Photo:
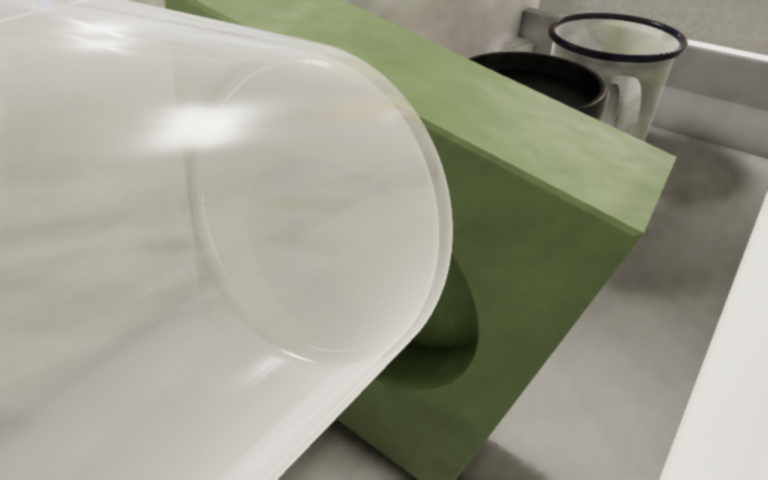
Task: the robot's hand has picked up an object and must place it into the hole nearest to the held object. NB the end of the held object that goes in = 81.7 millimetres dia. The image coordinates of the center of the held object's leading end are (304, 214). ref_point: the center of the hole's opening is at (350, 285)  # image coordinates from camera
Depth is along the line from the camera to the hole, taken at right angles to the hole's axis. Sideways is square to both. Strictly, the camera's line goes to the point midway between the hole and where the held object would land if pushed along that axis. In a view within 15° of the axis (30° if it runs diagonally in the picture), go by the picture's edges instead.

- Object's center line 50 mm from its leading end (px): (115, 273)
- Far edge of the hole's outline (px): (297, 324)
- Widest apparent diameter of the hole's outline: 283 px
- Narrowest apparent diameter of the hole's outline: 163 px
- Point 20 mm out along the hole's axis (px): (308, 327)
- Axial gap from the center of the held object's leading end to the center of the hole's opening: 15 mm
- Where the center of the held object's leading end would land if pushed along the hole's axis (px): (341, 185)
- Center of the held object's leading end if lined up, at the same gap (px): (319, 316)
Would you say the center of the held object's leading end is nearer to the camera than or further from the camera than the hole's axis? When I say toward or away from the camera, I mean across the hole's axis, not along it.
Nearer
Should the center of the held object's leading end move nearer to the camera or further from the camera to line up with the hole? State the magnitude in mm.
Further, 28 mm
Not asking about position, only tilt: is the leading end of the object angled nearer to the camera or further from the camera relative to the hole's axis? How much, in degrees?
Further, 16°
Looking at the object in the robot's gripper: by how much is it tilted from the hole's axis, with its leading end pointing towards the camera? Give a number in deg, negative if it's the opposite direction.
-16
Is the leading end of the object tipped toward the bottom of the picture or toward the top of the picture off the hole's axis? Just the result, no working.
Down
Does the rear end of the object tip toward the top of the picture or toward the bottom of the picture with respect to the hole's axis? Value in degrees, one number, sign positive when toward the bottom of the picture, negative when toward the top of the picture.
-12
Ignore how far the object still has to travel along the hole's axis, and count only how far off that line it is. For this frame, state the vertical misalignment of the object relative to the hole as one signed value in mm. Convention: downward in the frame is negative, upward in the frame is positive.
+23 mm
